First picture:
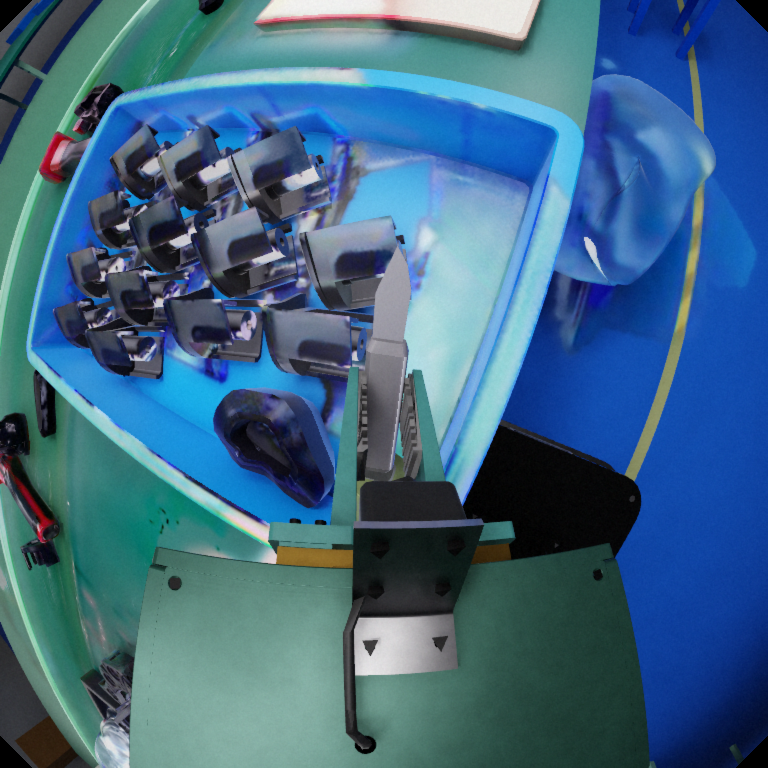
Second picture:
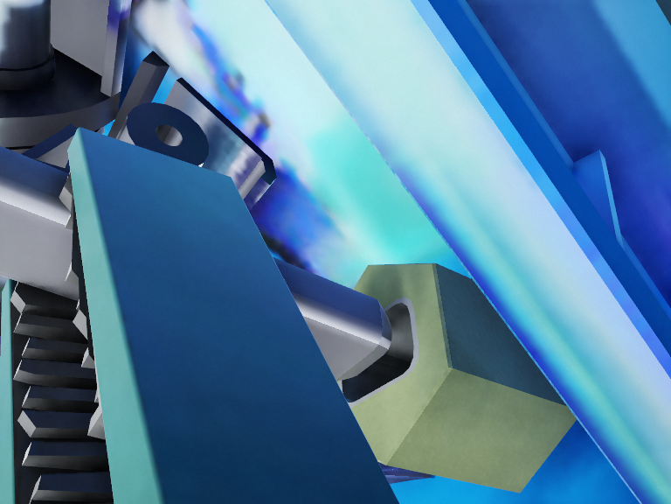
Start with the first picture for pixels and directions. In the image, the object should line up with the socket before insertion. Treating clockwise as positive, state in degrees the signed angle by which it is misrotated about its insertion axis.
-5°
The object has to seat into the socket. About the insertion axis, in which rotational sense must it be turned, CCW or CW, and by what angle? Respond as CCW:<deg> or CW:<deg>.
CW:5
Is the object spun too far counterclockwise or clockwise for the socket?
Counterclockwise
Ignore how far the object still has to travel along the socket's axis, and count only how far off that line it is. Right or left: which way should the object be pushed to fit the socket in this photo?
It should be pushed to the left.
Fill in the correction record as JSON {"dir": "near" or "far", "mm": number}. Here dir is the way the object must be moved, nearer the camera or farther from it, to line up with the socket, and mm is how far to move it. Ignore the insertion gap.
{"dir": "far", "mm": 0.7}
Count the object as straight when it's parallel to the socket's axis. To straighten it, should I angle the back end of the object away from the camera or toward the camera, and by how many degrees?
Toward the camera, 3 degrees
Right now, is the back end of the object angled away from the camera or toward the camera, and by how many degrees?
Away from the camera, 3 degrees
